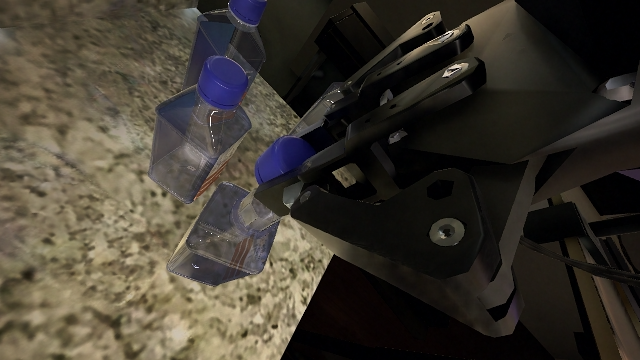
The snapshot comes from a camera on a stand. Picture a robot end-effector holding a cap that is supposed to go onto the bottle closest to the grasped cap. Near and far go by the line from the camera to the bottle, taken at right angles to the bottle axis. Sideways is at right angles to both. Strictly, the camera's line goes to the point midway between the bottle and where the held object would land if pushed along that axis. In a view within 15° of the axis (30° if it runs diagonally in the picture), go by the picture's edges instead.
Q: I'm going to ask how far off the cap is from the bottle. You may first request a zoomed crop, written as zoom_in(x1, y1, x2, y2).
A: zoom_in(210, 110, 330, 230)
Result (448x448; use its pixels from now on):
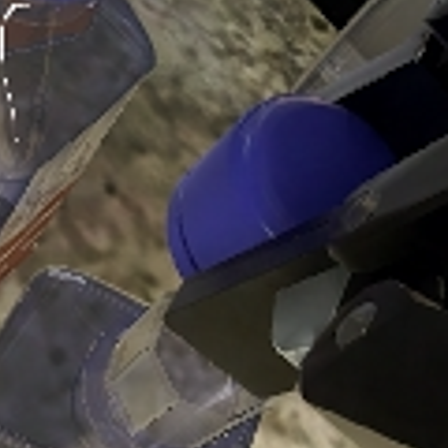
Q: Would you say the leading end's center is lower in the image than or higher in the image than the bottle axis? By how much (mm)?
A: Higher, 9.3 mm
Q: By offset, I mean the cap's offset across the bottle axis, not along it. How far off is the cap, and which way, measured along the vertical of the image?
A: 9.3 mm toward the top
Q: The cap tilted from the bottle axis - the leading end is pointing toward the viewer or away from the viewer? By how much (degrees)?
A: Toward, 1°
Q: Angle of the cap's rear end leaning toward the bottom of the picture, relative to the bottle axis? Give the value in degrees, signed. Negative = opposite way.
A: 2
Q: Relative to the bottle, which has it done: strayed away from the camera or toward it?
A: away
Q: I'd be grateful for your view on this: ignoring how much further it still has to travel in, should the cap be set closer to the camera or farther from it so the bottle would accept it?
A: closer
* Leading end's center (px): (259, 242)
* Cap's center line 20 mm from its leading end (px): (326, 187)
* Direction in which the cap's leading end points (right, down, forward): [-0.61, 0.39, 0.69]
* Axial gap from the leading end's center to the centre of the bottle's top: 14.1 mm
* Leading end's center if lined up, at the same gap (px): (261, 319)
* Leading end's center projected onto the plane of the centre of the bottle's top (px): (222, 276)
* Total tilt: 2°
